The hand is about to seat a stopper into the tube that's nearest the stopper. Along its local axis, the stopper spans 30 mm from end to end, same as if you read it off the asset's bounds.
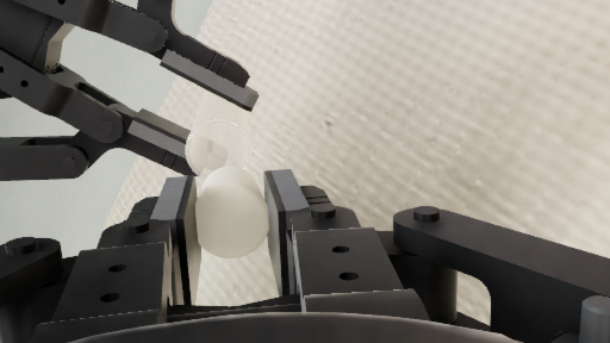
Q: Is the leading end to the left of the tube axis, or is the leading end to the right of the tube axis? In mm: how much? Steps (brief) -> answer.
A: Leading end at [230, 192], tube at [219, 151]
Gap along the axis ≈ 11.2 mm
Pushed straight in, it lands at [230, 183]
Its miss has a component of 10.2 px to the right
Scale that way ≈ 3.31 px/mm
Offset = 10.2 / 3.31 = 3.1 mm
Final answer: right, 3.1 mm

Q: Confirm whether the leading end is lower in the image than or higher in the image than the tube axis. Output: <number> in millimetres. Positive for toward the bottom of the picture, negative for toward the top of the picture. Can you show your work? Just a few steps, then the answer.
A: Leading end at [230, 192], tube at [219, 151]
Gap along the axis ≈ 11.2 mm
Pushed straight in, it lands at [230, 183]
Its miss has a component of 32.4 px toward the bottom of the picture
Scale that way ≈ 3.2 px/mm
Offset = 32.4 / 3.2 = 10.1 mm
Final answer: 10.1

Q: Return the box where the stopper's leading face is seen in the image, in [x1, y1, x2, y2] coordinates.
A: [201, 165, 258, 219]

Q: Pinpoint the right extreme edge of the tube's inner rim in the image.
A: [248, 150]

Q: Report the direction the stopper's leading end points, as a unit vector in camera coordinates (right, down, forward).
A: [-0.12, -0.21, 0.97]

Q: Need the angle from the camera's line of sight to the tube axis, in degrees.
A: 11°

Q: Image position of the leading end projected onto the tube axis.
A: [218, 158]

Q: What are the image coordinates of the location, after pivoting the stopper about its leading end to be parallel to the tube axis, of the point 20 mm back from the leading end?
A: [229, 213]
